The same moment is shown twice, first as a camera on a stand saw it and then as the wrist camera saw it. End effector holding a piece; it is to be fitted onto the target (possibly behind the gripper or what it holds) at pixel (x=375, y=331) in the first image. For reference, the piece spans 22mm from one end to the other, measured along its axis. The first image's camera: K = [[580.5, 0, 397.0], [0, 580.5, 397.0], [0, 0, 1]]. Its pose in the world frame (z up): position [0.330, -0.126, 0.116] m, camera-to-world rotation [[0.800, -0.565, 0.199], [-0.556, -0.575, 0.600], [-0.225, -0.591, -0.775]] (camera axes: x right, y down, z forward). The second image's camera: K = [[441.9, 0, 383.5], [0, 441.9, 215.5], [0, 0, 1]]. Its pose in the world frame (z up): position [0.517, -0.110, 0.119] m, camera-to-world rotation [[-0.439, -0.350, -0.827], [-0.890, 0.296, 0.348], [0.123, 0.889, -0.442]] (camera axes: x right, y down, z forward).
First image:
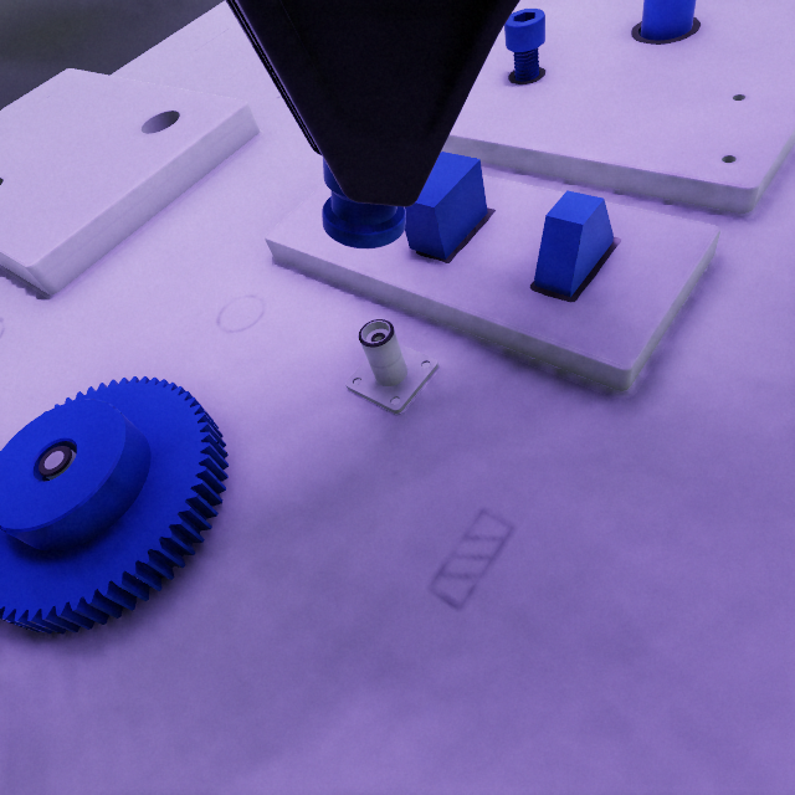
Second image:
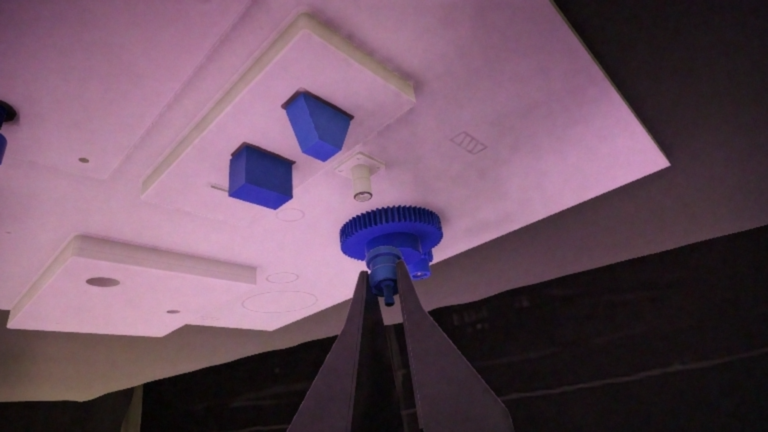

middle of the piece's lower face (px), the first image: [364, 225]
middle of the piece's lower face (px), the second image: [383, 256]
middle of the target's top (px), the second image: [363, 197]
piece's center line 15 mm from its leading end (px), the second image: [387, 287]
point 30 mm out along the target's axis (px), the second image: [370, 260]
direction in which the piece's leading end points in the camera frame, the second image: [-0.11, -0.73, 0.67]
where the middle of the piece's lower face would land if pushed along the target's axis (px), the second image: [374, 190]
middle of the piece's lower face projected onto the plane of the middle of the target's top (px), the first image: [402, 341]
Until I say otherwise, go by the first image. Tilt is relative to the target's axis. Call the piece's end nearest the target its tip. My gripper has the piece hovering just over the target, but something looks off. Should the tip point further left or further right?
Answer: Further right.
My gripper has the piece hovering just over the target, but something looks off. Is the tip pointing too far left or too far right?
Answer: Too far left.
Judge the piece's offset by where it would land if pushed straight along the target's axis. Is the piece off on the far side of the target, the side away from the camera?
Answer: No
